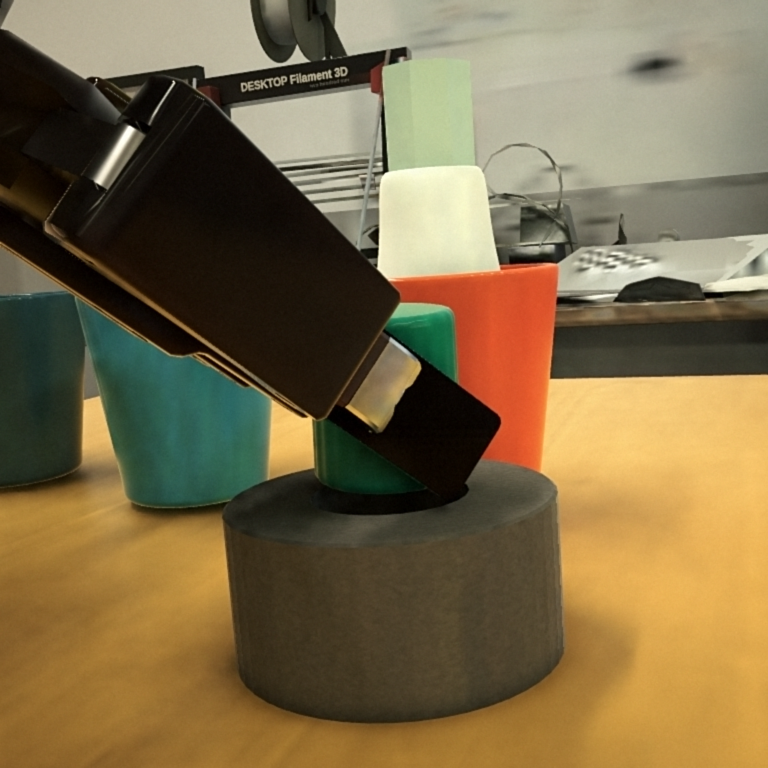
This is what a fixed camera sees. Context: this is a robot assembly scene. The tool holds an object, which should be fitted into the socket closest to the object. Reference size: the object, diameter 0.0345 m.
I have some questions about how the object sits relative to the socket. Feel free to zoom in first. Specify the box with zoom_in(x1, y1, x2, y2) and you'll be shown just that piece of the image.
zoom_in(250, 340, 530, 620)
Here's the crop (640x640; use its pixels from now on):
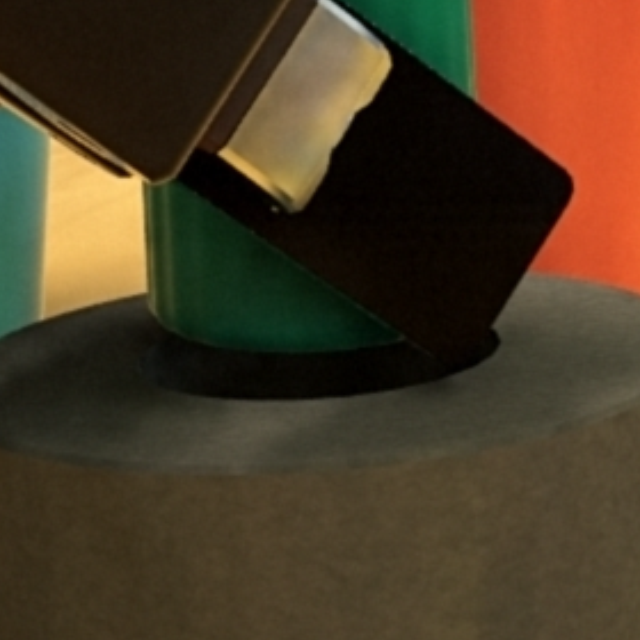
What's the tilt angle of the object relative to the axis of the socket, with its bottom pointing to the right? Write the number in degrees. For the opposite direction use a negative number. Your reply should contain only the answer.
-1
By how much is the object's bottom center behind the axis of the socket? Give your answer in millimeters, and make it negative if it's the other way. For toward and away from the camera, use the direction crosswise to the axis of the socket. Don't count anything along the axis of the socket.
0
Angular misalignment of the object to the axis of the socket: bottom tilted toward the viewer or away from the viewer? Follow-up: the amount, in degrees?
3° away
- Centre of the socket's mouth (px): (318, 349)
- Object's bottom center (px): (318, 305)
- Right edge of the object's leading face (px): (487, 295)
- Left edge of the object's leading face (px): (150, 315)
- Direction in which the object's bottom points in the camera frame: [0.05, 0.98, 0.19]
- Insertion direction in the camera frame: [0.07, 0.99, 0.14]
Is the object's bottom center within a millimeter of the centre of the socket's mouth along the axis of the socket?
No
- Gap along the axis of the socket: 5 mm
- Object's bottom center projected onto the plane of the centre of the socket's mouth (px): (321, 348)
